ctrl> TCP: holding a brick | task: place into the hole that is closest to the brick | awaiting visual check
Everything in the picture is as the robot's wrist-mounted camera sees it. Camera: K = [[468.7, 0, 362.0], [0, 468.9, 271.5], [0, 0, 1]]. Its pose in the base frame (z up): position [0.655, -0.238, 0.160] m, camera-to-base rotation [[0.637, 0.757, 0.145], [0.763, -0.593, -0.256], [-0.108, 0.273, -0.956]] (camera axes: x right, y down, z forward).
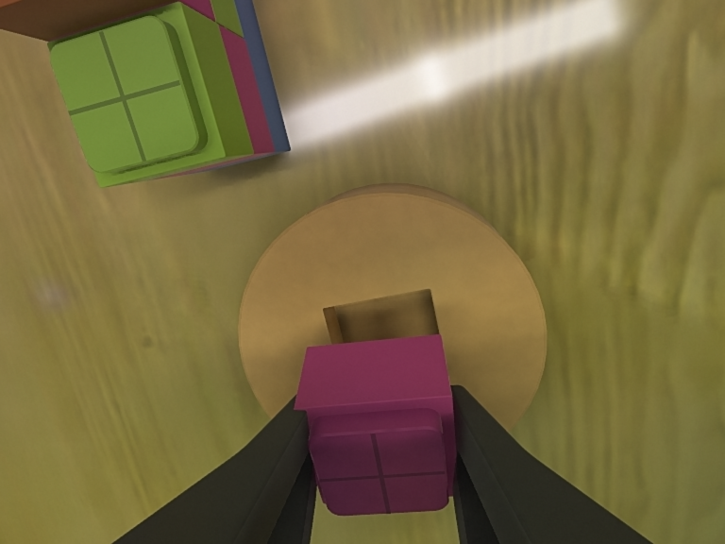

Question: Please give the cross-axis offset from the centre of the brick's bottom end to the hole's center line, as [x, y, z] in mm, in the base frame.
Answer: [0.3, -0.3, 0.0]

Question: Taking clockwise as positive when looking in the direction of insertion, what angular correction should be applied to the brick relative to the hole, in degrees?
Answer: -6°

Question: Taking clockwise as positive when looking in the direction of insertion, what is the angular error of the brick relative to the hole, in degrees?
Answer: 6°

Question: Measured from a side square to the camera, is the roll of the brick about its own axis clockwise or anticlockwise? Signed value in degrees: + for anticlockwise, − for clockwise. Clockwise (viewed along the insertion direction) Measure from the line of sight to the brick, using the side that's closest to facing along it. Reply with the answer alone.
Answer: 7

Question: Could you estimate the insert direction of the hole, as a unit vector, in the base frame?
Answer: [0.00, 0.00, -1.00]

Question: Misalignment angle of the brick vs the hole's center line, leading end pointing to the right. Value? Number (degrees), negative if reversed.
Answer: -6

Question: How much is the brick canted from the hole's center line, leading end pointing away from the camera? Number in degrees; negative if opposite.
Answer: -14

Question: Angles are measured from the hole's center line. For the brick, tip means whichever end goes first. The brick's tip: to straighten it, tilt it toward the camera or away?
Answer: Away, by 14°.

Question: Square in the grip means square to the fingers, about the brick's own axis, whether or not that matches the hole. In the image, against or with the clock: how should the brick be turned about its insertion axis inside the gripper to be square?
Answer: with the clock

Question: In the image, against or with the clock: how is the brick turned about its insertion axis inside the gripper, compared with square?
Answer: against the clock
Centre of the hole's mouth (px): [387, 348]
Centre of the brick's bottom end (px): [381, 390]
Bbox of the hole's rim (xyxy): [322, 288, 450, 403]
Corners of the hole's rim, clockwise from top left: [322, 308], [430, 288], [450, 388], [347, 403]
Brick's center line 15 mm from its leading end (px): [381, 439]
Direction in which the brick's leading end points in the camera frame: [0.03, -0.51, 0.86]
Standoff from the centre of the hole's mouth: 25.1 mm
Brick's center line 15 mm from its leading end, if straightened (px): [376, 425]
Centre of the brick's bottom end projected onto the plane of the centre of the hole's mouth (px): [387, 347]
